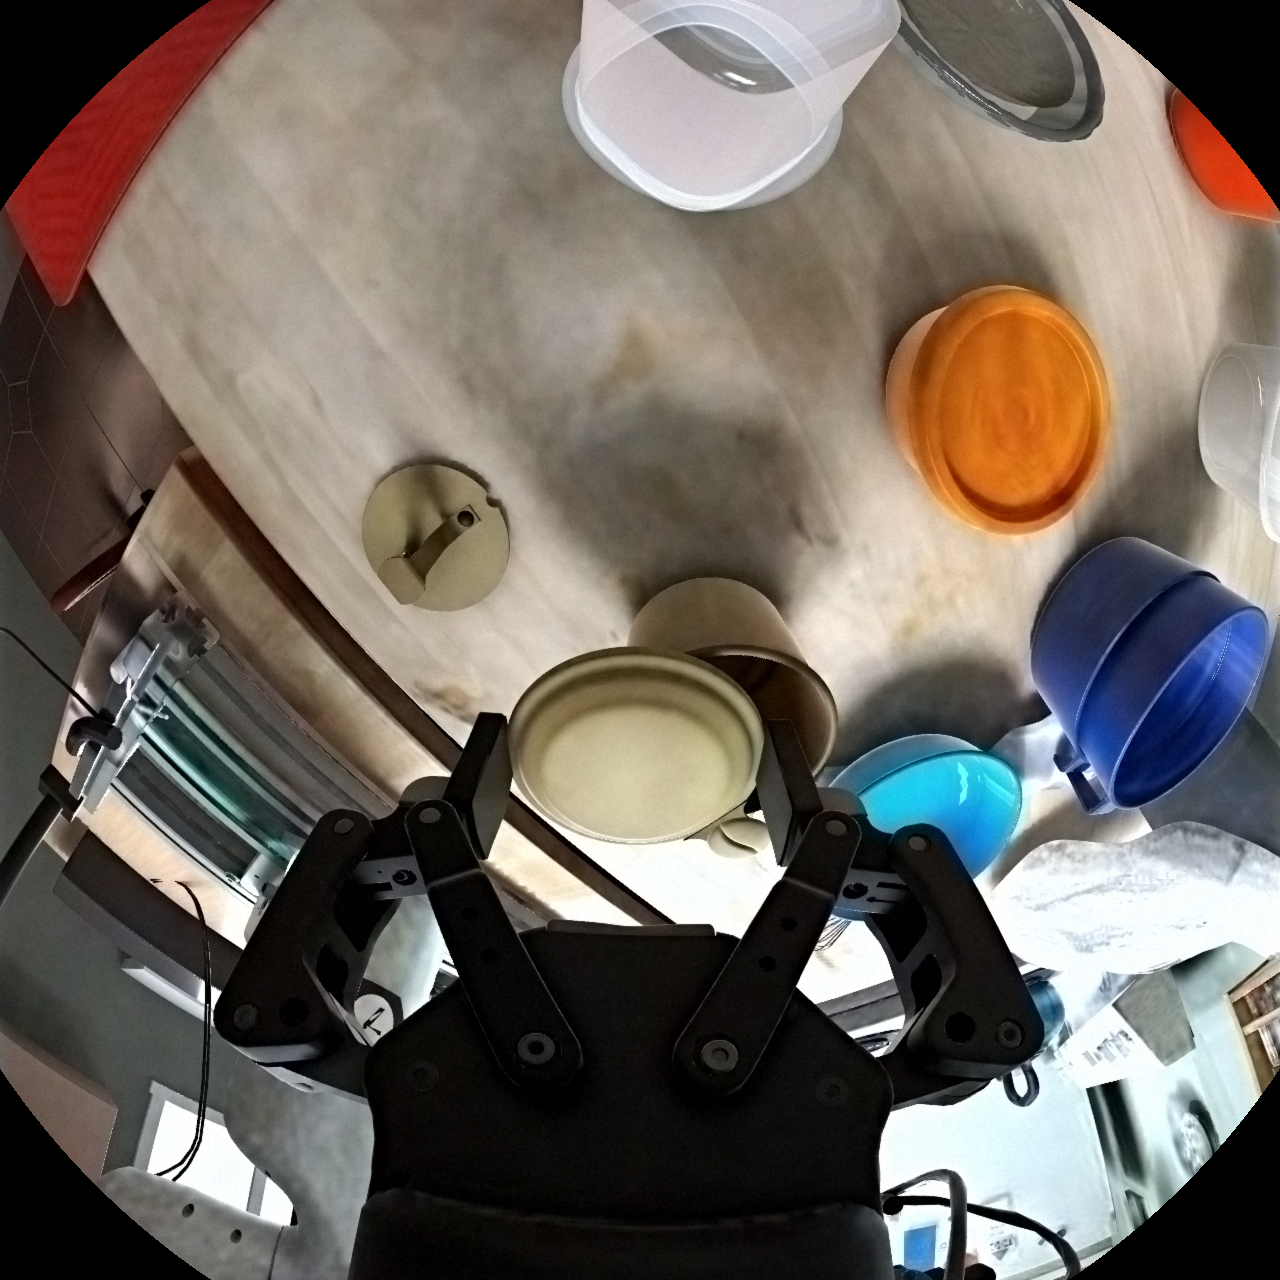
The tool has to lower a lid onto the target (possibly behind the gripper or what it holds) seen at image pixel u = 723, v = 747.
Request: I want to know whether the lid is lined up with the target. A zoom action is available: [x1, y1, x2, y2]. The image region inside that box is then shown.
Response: [320, 360, 990, 1030]
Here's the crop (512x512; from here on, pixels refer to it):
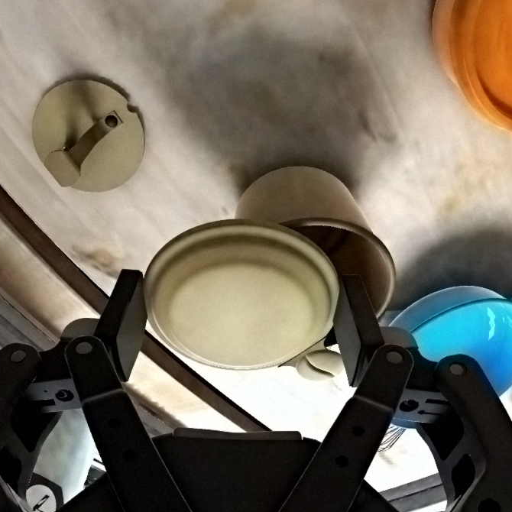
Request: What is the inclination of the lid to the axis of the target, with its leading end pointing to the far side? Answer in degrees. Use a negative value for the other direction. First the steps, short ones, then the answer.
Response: Leading end at [241, 304]
10 mm back along its center line: [240, 323]
If it were straight, that would be at [240, 324]
The difference has a component of 1.2 px to the near side
At about 1.83 px/mm, that's 1.2 / 1.83 = 0.7 mm
Its rear end leans asin(0.7 / 10) = 4° that way, so its leading end points to the far side
So: 4
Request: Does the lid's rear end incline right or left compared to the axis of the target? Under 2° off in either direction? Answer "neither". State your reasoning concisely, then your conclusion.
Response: Leading end at [241, 304]
10 mm back along its center line: [240, 323]
If it were straight, that would be at [240, 324]
The difference has a component of 0.1 px right
At about 2.79 px/mm, that's 0.1 / 2.79 = 0.0 mm
Its rear end leans asin(0.0 / 10) = 0° that way
So: neither
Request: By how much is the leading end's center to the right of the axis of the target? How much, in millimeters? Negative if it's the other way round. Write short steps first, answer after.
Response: Leading end at [241, 304], target at [308, 296]
Gap along the axis ≈ 3.5 mm
Pushed straight on, it lands at [241, 297]
Its miss has a component of 67.0 px left
Scale that way ≈ 2.61 px/mm
Offset = 67.0 / 2.61 = 25.7 mm
So: -25.7
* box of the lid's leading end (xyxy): [142, 218, 340, 366]
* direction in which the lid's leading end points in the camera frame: [0.00, -0.50, 0.87]
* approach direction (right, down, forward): [0.00, -0.55, 0.83]
